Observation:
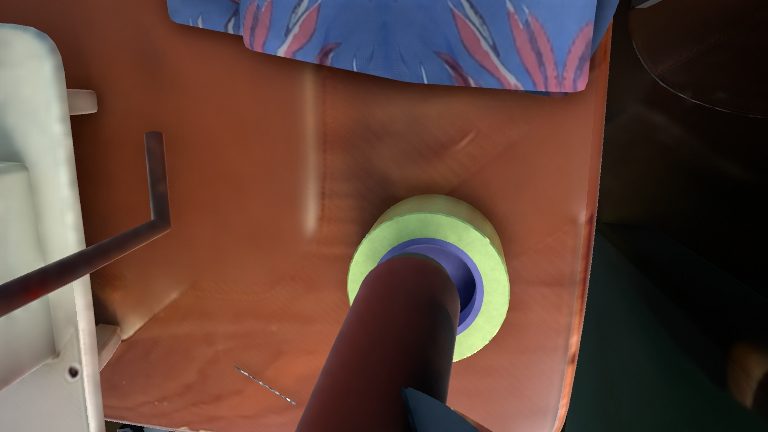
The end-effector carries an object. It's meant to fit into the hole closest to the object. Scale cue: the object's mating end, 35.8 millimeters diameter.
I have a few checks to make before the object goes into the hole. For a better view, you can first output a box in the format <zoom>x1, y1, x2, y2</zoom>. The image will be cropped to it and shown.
<zoom>200, 42, 590, 432</zoom>
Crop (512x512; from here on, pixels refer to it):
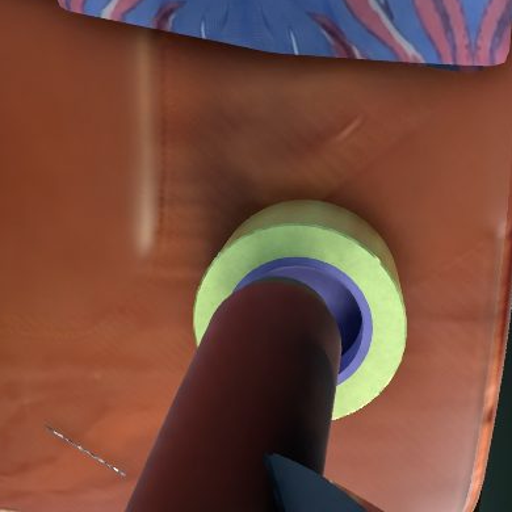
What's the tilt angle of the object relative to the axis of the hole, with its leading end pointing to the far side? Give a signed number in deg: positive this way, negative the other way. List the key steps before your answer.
Leading end at (278, 329)
50 mm back along its center line: (251, 414)
If it were straight, that would be at (251, 420)
The difference has a component of 4.8 px to the near side
At about 4.2 px/mm, that's 4.8 / 4.2 = 1.1 mm
Its rear end leans asin(1.1 / 50) = 1° that way, so its leading end points to the far side
So: +1
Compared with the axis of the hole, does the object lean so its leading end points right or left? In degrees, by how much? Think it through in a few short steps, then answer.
Leading end at (278, 329)
50 mm back along its center line: (251, 414)
If it were straight, that would be at (251, 420)
The difference has a component of 1.8 px left
At about 4.75 px/mm, that's 1.8 / 4.75 = 0.4 mm
Its rear end leans asin(0.4 / 50) = 0° that way
So: 0°
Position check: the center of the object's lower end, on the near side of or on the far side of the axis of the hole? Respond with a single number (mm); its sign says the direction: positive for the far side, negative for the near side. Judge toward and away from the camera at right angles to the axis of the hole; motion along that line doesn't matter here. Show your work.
Leading end at (278, 329), hole at (296, 327)
Gap along the axis ≈ 11.7 mm
Pushed straight in, it lands at (282, 314)
Its miss has a component of 9.0 px to the near side
Scale that way ≈ 3.08 px/mm
Offset = 9.0 / 3.08 = 2.9 mm
So: -2.9
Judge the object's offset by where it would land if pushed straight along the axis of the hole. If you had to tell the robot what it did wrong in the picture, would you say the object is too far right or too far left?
I'd say it's too far left.
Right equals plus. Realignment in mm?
5.2 mm
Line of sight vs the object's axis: 22°
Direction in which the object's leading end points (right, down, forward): [0.17, -0.21, 0.96]
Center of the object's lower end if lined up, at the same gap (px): (293, 343)
